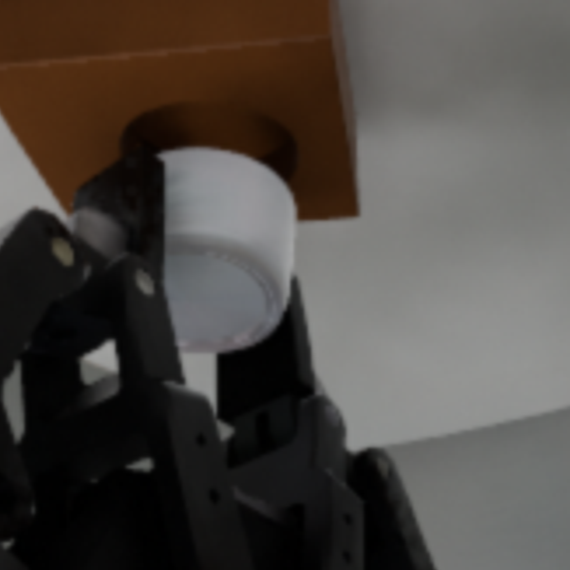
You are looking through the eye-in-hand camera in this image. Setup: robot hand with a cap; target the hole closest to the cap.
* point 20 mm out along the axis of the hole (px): (203, 226)
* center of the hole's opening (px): (209, 157)
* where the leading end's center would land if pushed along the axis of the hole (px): (209, 152)

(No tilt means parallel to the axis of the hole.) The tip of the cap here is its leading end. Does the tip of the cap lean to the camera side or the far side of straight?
It leans to the far side, by 11°.

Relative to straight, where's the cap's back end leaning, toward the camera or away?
It's leaning toward the camera.
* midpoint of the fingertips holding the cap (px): (189, 229)
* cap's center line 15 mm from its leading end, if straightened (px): (197, 270)
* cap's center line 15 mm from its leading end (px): (197, 263)

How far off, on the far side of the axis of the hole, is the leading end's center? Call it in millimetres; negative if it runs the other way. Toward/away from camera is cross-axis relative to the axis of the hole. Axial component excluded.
-2.3
